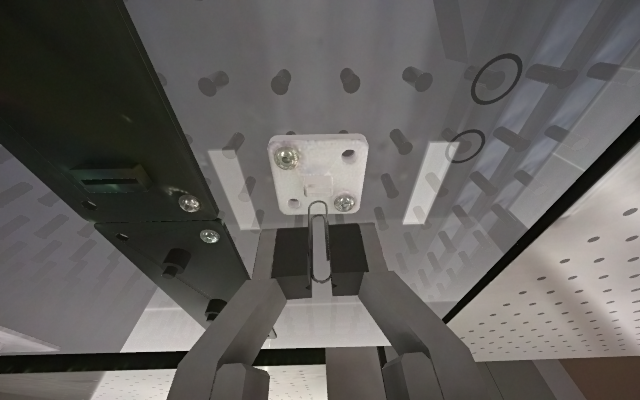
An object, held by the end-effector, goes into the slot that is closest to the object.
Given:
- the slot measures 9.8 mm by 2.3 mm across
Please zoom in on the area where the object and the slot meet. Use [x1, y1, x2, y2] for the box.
[270, 180, 370, 280]
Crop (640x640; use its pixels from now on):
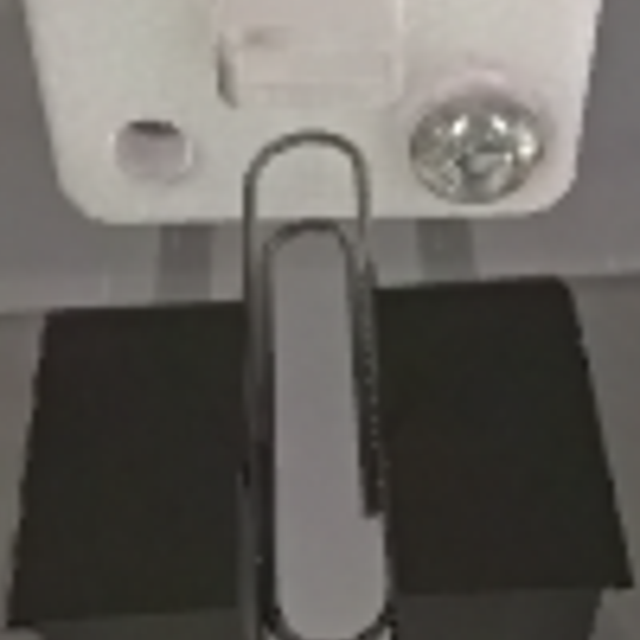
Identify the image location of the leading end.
(303, 132)
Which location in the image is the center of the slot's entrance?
(310, 69)
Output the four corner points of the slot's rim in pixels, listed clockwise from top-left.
(236, 57), (384, 53), (384, 80), (238, 84)
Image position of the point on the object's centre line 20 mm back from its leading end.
(313, 391)
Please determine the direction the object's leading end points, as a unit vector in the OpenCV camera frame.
[-0.04, -0.67, 0.74]
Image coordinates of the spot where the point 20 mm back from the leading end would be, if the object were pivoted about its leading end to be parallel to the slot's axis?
(306, 386)
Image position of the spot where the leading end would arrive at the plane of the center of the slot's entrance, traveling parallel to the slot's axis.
(303, 78)
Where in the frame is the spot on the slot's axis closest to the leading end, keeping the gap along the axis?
(311, 123)
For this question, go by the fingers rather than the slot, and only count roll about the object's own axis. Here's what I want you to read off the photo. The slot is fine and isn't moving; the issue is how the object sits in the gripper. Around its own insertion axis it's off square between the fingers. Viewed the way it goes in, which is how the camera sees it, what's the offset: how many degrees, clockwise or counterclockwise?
6 degrees counterclockwise
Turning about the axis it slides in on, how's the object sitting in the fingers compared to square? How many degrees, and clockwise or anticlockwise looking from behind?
6 degrees anticlockwise
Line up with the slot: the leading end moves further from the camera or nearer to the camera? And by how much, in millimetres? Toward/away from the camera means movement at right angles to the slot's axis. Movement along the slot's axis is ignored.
0.8 mm nearer
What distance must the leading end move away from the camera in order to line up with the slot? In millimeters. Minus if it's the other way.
-0.8
